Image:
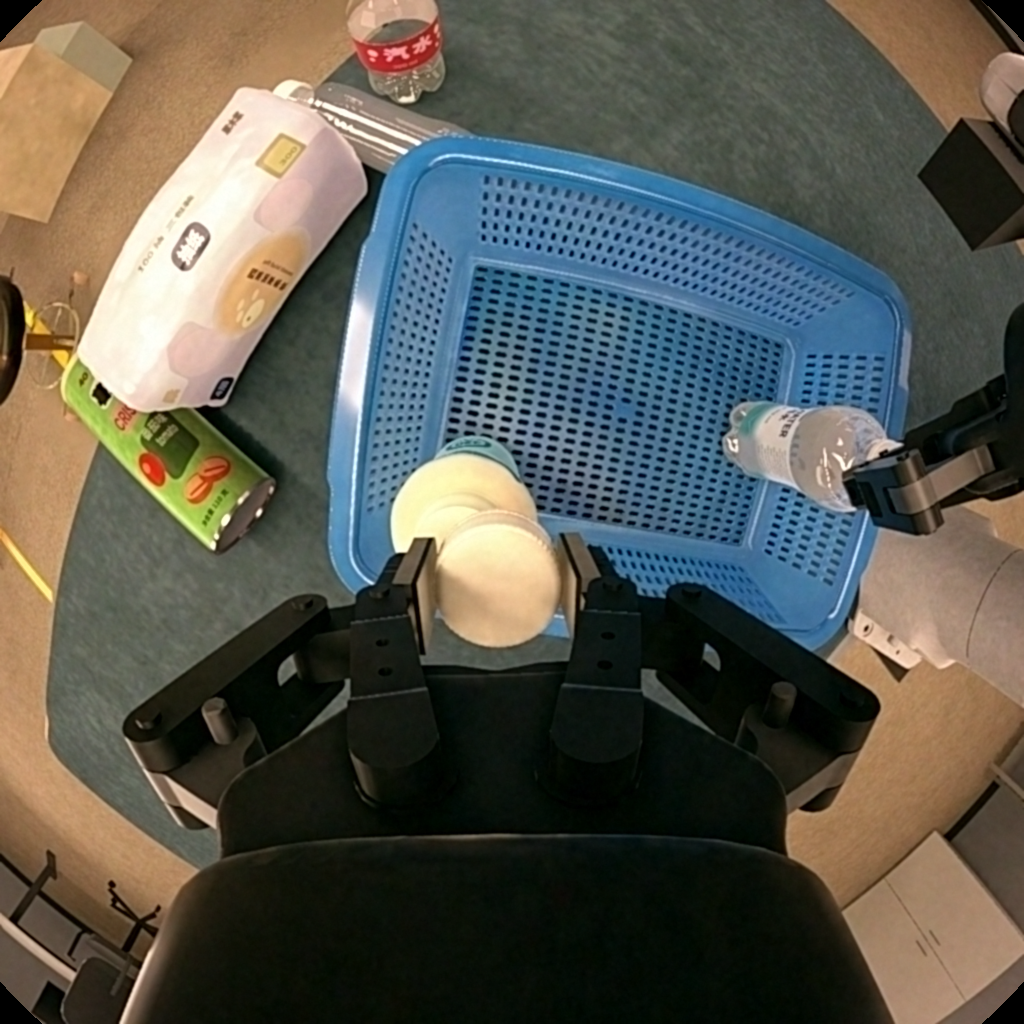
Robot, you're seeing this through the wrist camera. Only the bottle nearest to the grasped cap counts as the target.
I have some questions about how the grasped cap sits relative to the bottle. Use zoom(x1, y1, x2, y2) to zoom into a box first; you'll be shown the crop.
zoom(380, 410, 650, 680)
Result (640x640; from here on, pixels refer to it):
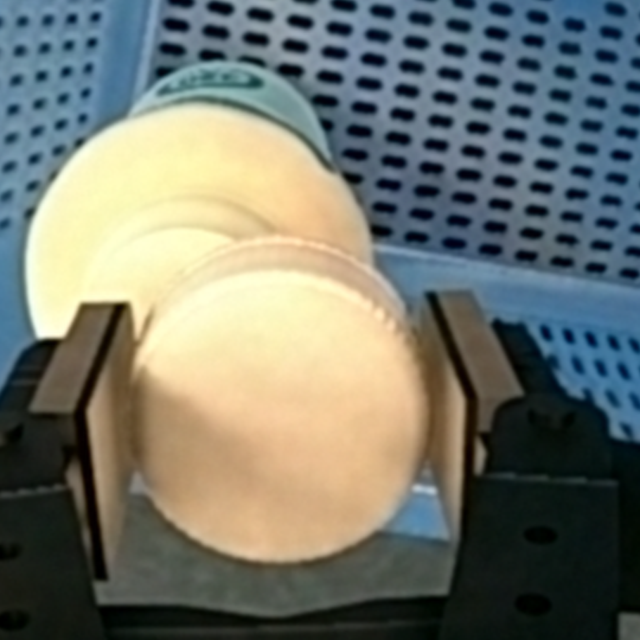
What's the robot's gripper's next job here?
Tilt the grasped cap's back end 2° further from the camera, pivoting on its leading end. Move the grasped cap 14 mm to the left and 3 mm further from the camera. Then push it straight on.
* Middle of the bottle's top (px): x=187, y=336
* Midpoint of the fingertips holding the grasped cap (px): x=278, y=377
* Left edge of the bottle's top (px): x=77, y=326
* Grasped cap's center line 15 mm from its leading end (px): x=278, y=411
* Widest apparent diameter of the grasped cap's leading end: 286 px
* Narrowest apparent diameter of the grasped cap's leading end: 270 px
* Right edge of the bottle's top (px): x=298, y=346
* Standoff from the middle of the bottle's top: 20 mm
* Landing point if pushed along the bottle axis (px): x=277, y=327
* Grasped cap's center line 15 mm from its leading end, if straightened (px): x=280, y=415
